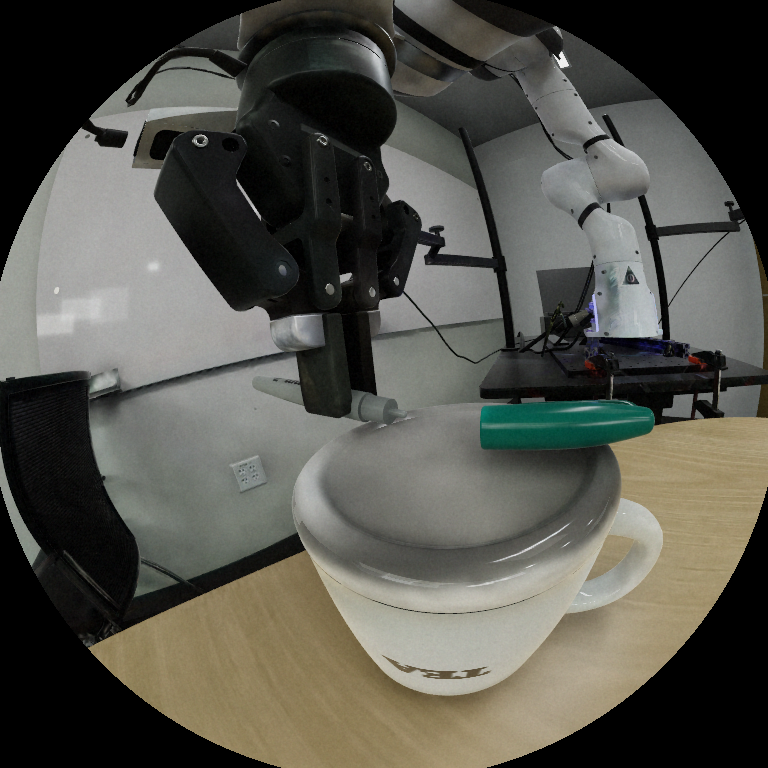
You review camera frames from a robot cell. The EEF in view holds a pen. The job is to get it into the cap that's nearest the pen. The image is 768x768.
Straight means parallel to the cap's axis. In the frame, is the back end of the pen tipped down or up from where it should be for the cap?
up

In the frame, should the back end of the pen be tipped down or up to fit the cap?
down

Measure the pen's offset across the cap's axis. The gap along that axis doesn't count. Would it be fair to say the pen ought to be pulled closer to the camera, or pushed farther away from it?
pulled

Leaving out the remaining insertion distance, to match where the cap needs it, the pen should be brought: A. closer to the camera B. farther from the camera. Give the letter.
A

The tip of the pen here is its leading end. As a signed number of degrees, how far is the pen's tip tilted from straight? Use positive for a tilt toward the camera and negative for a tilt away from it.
+5°

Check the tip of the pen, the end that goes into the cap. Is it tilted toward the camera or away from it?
Toward the camera
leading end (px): [406, 415]
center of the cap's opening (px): [483, 427]
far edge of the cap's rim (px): [485, 427]
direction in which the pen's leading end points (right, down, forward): [0.81, 0.11, -0.57]

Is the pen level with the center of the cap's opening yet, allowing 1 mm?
no
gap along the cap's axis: 26.6 mm
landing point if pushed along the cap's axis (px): [485, 414]
